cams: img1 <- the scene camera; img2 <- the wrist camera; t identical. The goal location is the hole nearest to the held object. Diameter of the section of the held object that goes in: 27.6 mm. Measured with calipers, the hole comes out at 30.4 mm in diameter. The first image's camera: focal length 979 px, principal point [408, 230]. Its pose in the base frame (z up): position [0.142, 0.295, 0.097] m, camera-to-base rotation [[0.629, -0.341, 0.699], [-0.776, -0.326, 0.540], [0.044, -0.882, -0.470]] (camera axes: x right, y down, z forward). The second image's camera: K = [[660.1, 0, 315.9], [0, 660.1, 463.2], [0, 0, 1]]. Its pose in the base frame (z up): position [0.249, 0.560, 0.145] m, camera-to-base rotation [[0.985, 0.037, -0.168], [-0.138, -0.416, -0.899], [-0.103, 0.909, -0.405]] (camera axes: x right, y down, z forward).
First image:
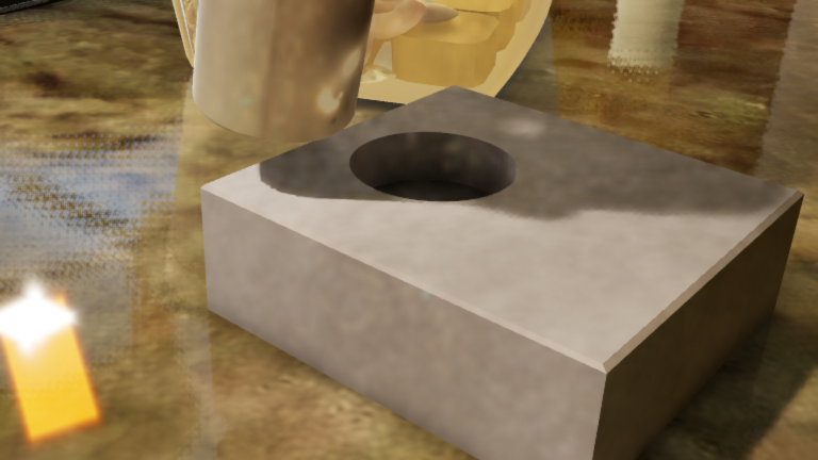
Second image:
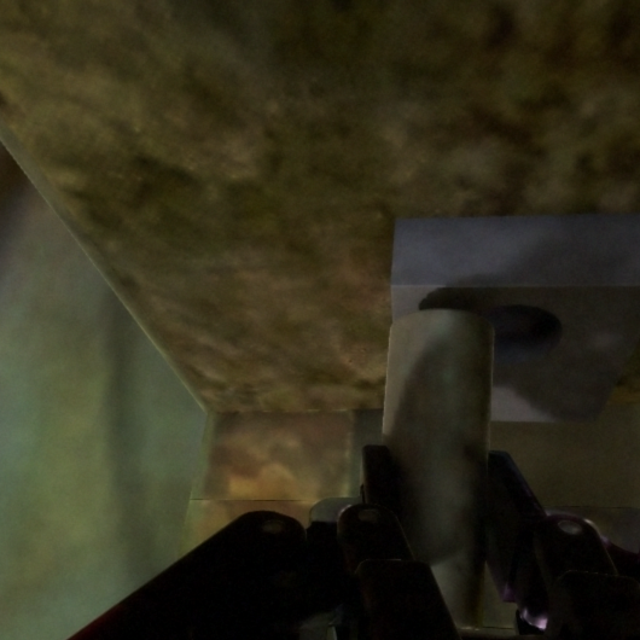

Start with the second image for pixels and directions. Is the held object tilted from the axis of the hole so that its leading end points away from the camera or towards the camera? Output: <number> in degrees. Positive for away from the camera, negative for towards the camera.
-12
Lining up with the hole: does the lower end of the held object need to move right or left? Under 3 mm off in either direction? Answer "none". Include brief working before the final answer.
Leading end at [441, 330], hole at [508, 336]
Gap along the axis ≈ 11.9 mm
Pushed straight in, it lands at [442, 294]
Its miss has a component of 66.3 px left
Scale that way ≈ 3.58 px/mm
Offset = 66.3 / 3.58 = 18.5 mm
Final answer: Right
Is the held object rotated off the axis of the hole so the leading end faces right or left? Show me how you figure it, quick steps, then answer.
Leading end at [441, 330]
50 mm back along its center line: [430, 513]
If it were straight, that would be at [436, 502]
The difference has a component of 7.6 px left
At about 4.11 px/mm, that's 7.6 / 4.11 = 1.8 mm
Its back end leans asin(1.8 / 50) = 2° that way, so its leading end points right
Final answer: Right
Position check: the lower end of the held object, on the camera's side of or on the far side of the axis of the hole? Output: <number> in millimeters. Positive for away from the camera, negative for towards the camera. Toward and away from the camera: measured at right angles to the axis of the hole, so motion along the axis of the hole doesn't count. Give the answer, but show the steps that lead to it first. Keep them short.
The second image: leading end at [441, 330], hole at [508, 336]
The first image: leading end at [274, 101], hole at [433, 164]
Let g be the gap along the axis, d the offset away from the second image's camera, and s the offset to the right in the second image
s ≈ -18.5 mm
In the second image it looks -2.9 mm out along the axis: 0.82 g + 0.57 d + 0.03 s = -2.9
In the first image it looks 9.0 mm out along the axis: 0.91 g - 0.22 d + 0.35 s = 9.0
Solving: g = 11.9 mm, d = -21.2 mm
Final answer: -21.2
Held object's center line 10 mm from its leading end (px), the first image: [281, 48]
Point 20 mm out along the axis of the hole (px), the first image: [440, 56]
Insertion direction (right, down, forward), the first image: [-0.04, 0.88, 0.47]
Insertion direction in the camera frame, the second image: [0.10, -0.91, 0.40]
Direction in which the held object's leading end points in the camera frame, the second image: [0.09, -0.97, 0.21]
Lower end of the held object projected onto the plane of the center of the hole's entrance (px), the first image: [276, 165]
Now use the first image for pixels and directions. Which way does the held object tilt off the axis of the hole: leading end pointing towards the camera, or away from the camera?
Away
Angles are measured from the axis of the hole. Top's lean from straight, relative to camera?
9° toward the camera.
